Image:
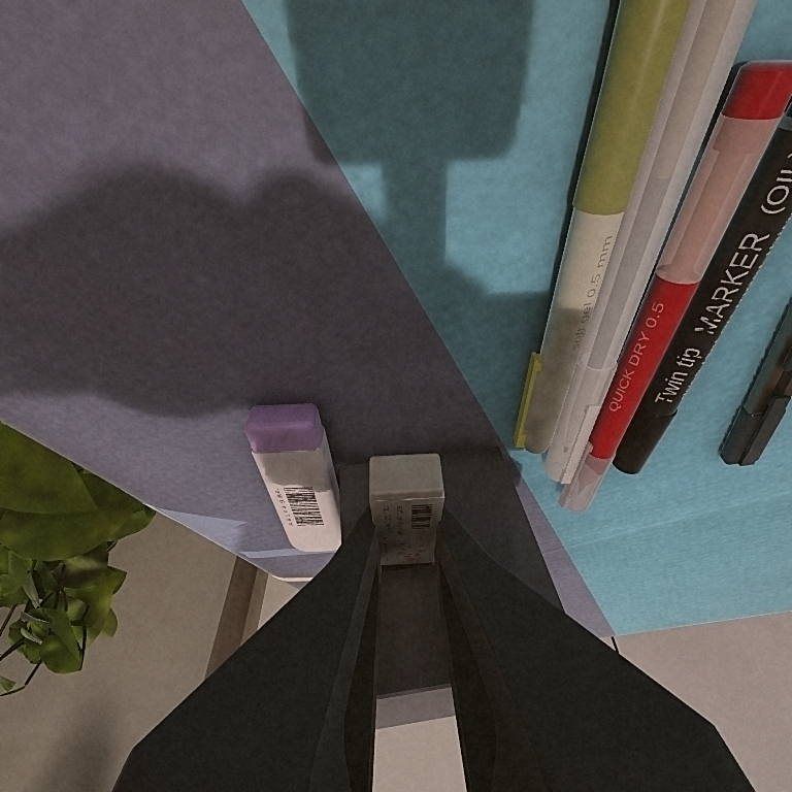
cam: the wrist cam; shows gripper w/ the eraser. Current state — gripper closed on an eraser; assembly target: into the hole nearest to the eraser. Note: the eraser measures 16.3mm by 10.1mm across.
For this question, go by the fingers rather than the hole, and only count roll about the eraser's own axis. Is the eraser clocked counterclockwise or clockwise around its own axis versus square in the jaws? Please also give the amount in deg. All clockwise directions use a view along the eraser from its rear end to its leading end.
counterclockwise, 0.8°
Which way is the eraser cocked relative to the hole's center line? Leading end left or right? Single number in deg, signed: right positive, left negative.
-0.7
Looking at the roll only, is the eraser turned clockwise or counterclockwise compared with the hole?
clockwise
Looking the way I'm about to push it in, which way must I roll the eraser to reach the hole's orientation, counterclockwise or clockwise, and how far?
Counterclockwise, 5.1°.
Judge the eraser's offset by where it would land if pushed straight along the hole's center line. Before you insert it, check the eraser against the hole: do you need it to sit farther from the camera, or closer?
Farther
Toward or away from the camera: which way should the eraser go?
Away from the camera
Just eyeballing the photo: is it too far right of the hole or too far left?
It's too far left.
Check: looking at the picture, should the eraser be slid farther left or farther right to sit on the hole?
Farther right
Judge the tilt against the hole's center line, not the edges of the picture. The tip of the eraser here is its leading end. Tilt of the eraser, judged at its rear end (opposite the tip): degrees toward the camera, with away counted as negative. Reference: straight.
7.5°
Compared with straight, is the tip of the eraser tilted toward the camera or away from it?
The tip is tilted 7.5° away from the camera.
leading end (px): (405, 549)
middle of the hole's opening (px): (408, 547)
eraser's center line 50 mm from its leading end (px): (405, 474)
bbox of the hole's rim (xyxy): [376, 524, 442, 572]
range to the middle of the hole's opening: 14.1 cm
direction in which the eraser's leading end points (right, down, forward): [0.02, 0.62, 0.79]
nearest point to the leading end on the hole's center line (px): (407, 542)
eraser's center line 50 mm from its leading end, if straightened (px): (402, 449)
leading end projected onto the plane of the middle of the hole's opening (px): (406, 554)
